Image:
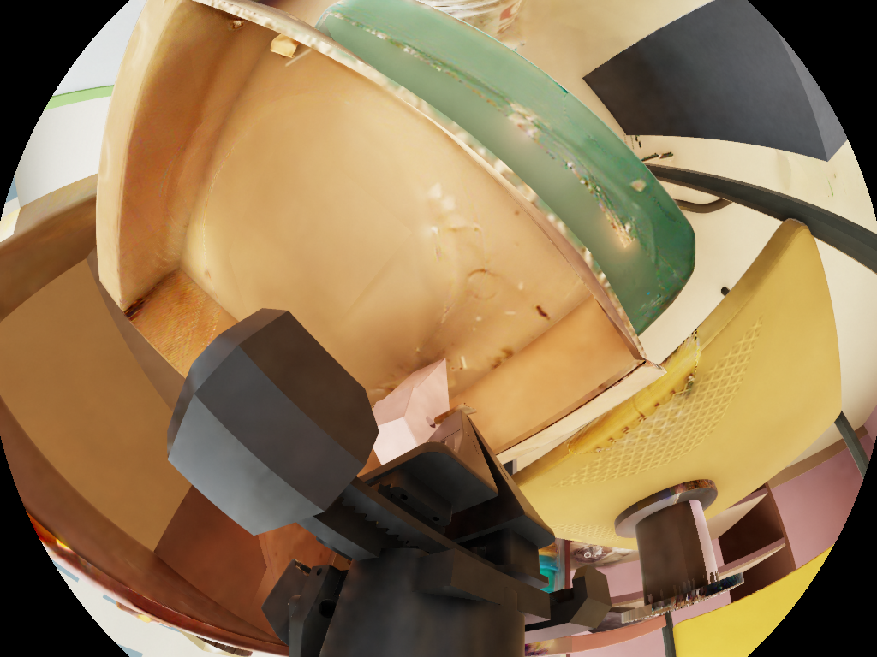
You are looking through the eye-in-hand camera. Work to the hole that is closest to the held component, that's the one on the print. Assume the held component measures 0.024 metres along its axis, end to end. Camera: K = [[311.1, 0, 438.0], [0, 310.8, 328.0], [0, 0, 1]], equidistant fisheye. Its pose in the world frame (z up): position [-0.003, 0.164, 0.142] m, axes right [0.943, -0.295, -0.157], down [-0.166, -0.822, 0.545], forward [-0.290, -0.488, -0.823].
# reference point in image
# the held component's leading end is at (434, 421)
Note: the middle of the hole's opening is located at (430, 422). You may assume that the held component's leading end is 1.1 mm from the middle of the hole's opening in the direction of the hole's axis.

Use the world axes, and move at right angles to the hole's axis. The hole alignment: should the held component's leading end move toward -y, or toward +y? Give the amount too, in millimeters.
+y, 1.7 mm
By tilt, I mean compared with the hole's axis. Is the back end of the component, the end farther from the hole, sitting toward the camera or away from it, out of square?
Away from it
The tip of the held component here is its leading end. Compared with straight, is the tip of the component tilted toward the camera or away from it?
The tip is tilted 12° toward the camera.
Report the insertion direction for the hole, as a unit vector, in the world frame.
[-0.95, -0.32, 0.00]
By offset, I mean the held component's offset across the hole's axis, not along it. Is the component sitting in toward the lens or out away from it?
out
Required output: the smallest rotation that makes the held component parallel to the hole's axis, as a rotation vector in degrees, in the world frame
[3, -8, 8]
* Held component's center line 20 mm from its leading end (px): (468, 409)
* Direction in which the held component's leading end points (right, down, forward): [-0.89, 0.39, 0.24]
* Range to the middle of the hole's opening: 17.1 cm
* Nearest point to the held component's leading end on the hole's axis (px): (432, 422)
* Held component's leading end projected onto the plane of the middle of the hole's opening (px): (433, 421)
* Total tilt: 12°
